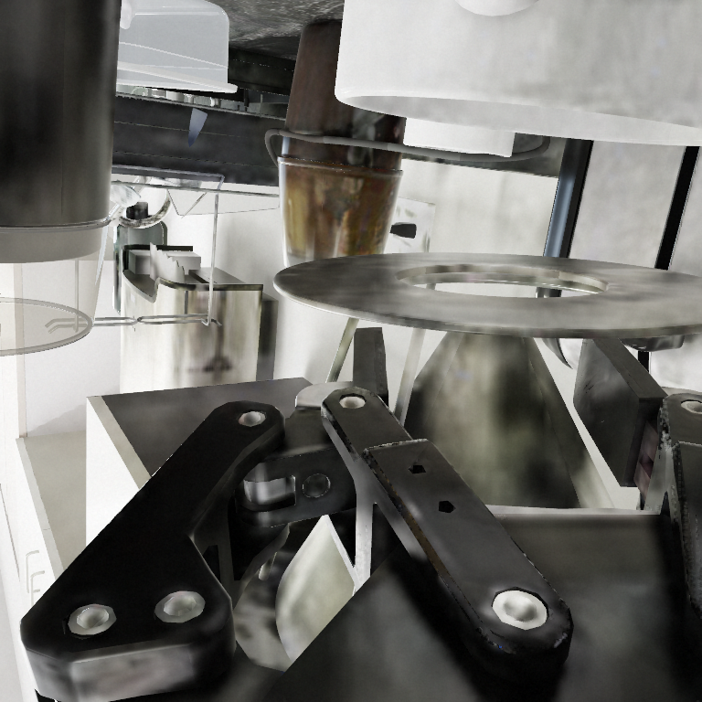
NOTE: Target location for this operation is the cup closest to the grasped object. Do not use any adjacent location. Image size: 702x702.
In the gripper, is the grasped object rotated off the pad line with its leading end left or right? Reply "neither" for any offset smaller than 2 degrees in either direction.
neither
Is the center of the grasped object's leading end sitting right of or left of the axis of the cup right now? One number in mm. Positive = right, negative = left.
-0.3
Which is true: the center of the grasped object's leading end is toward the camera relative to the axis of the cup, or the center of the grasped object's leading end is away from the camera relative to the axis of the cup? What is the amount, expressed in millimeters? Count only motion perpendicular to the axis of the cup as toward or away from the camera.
Can't tell exactly from this view: probably between 3.0 mm away and 16.0 mm away. I'd look again from closer, or from another side.
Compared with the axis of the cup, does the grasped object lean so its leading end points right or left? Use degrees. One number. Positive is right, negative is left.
-6
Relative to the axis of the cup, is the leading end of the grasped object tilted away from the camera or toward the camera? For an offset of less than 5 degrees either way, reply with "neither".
neither
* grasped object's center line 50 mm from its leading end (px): (483, 482)
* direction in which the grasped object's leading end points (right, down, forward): [0.02, -0.97, -0.26]
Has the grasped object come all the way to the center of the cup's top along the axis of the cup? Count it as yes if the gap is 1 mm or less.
no
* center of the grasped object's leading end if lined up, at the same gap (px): (499, 283)
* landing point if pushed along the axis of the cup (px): (527, 125)
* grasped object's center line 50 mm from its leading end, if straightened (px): (462, 478)
